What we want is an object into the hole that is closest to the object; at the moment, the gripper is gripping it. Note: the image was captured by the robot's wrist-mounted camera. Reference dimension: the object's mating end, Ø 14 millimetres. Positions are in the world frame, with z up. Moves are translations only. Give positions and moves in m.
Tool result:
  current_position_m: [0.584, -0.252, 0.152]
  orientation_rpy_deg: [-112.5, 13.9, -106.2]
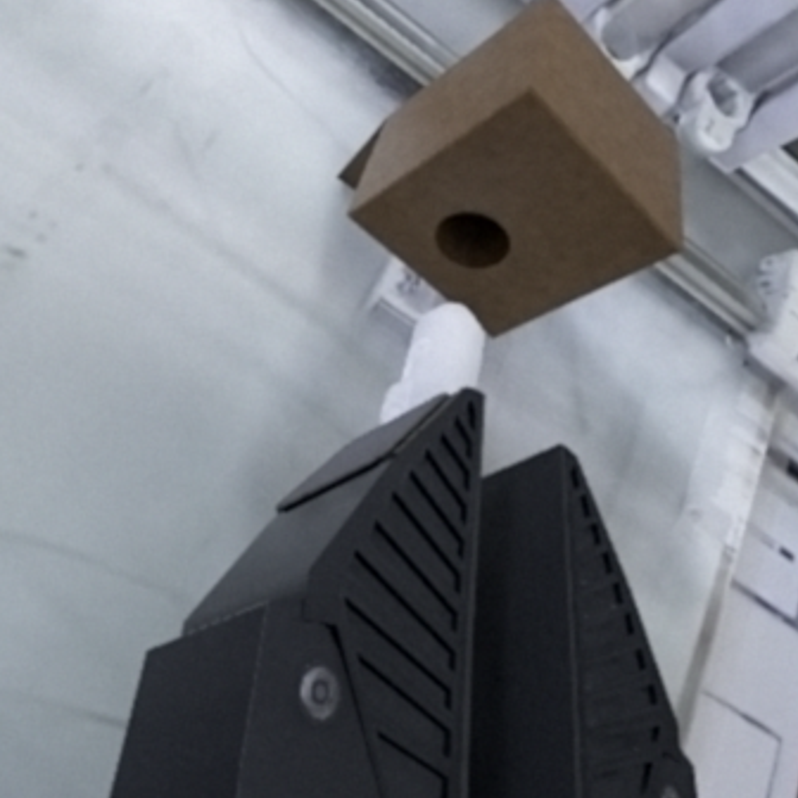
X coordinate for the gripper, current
0.584 m
